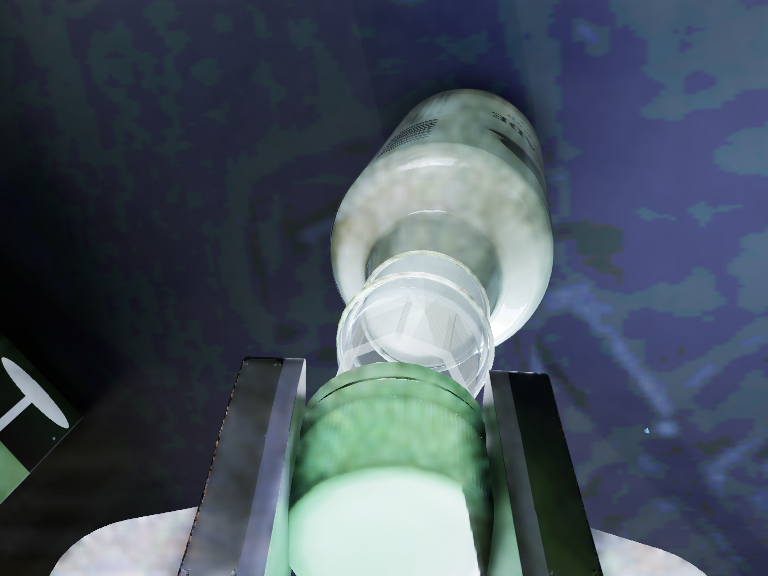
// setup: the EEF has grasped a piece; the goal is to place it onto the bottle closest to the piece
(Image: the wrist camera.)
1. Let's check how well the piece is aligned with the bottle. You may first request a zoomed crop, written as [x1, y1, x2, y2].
[250, 216, 610, 576]
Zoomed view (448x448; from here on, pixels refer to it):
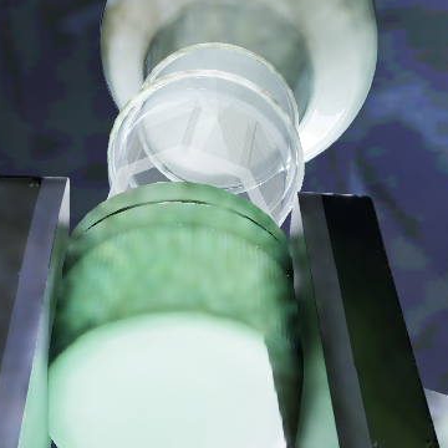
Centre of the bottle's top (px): (186, 227)
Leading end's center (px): (178, 278)
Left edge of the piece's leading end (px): (61, 256)
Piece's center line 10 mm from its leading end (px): (176, 344)
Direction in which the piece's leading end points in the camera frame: [0.03, -0.49, 0.87]
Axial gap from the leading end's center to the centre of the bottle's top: 10 mm
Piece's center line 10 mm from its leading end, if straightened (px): (164, 331)
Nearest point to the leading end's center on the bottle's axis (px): (174, 272)
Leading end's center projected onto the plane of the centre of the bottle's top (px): (190, 232)
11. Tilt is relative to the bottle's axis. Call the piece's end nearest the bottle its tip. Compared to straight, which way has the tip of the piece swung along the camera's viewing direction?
Toward the camera
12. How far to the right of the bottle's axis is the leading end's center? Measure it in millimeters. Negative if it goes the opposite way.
1
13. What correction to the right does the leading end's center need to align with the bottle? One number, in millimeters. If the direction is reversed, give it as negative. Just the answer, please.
-1
